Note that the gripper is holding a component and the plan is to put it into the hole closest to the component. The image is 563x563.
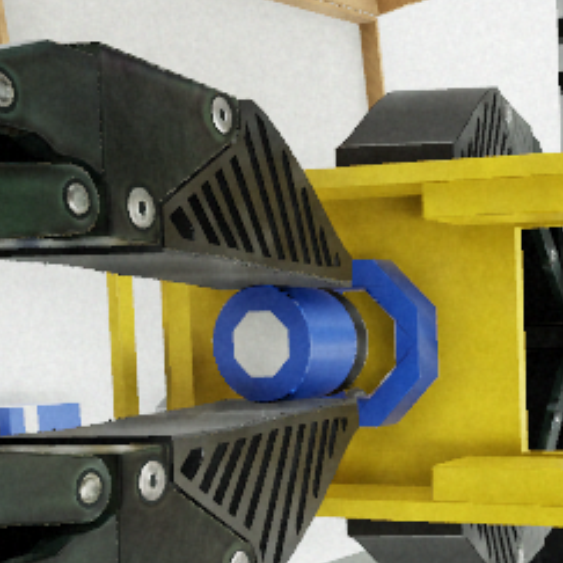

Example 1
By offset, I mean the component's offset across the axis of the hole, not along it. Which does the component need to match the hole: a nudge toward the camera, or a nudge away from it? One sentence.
It needs a nudge away from the camera.
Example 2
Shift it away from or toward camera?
Away
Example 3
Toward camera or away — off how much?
3.4 mm toward the camera.
